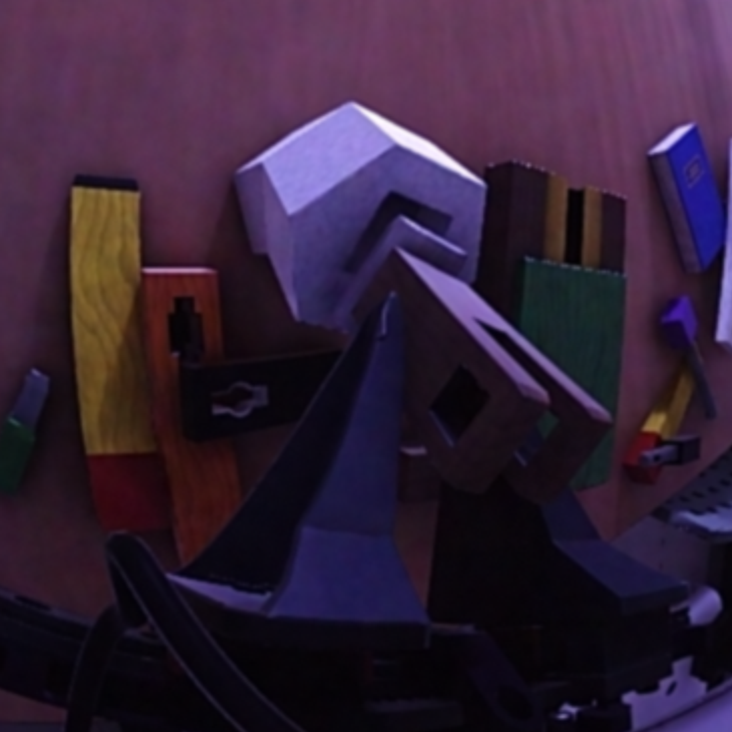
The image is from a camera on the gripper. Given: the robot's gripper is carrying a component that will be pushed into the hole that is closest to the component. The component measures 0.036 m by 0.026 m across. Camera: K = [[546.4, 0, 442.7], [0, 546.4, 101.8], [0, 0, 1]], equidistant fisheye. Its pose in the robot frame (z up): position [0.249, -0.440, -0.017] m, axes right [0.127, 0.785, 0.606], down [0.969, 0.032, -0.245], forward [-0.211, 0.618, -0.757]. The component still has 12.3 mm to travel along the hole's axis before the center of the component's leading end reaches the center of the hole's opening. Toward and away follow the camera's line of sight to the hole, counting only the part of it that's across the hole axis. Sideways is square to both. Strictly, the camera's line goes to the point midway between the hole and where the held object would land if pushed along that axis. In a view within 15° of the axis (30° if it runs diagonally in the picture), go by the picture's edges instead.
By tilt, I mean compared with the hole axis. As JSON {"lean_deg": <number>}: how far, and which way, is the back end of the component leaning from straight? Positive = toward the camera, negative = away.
{"lean_deg": 13}
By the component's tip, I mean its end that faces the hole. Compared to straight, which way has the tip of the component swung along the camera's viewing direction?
Away from the camera
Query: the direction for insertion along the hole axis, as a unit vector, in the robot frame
[-0.51, 0.14, -0.85]
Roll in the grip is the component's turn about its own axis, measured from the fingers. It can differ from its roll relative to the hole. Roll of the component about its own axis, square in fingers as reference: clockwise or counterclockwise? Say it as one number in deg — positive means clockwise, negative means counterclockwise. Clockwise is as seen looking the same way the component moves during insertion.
6
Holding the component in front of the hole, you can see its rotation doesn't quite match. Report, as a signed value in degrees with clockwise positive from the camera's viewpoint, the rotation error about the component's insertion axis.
+6 degrees
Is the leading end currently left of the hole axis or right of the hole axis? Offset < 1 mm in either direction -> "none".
Left
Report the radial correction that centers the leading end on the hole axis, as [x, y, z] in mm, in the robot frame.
[-2.0, 3.3, 1.7]
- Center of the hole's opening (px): (393, 254)
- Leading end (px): (398, 283)
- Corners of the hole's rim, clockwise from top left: (388, 189), (455, 217), (398, 310), (329, 291)
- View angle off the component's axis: 30°
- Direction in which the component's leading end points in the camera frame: [-0.37, -0.10, 0.92]
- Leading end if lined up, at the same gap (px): (410, 275)
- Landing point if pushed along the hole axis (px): (382, 262)
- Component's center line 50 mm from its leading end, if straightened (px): (489, 397)
